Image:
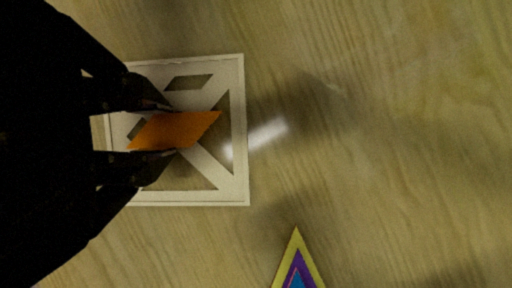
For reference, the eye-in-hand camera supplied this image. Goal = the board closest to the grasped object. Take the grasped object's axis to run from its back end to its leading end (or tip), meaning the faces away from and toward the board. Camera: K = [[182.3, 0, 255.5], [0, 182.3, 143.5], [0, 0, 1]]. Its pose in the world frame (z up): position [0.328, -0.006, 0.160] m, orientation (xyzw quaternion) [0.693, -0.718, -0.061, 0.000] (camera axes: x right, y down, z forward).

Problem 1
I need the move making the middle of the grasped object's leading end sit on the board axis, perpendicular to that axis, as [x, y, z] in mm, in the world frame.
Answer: [-4.0, 1.0, 0.0]
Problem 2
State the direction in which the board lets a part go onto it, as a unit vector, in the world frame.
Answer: [0.00, 0.00, -1.00]
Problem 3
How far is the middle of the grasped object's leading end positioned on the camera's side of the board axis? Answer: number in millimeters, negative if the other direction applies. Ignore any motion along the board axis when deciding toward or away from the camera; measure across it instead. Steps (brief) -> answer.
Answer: Leading end at x=173, y=130, board at x=174, y=134
Gap along the axis ≈ 3.0 mm
Pushed straight on, it lands at x=175, y=130
Its miss has a component of 1.1 px nearer to the camera
Scale that way ≈ 1.07 px/mm
Offset = 1.1 / 1.07 = 1.0 mm
Answer: 1.0
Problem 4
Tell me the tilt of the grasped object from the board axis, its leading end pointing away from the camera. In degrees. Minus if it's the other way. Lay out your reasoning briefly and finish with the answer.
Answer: If it were straight, the grasped object would be seen about 29° from end-on
It's seen about 29° from end-on
Its back end leans 29 - 29 = 0°
Answer: 0
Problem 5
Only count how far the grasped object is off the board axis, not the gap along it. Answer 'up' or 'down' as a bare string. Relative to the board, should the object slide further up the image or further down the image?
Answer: down
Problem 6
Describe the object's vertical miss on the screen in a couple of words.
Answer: Too far up
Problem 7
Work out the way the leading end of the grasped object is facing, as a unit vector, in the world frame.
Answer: [0.01, 0.01, -1.00]
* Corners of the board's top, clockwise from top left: x=104, y=68, x=238, y=58, x=245, y=201, x=118, y=201
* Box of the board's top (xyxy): [104, 58, 245, 201]
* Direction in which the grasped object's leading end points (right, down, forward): [0.08, -0.10, 0.99]
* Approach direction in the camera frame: [0.08, -0.09, 0.99]
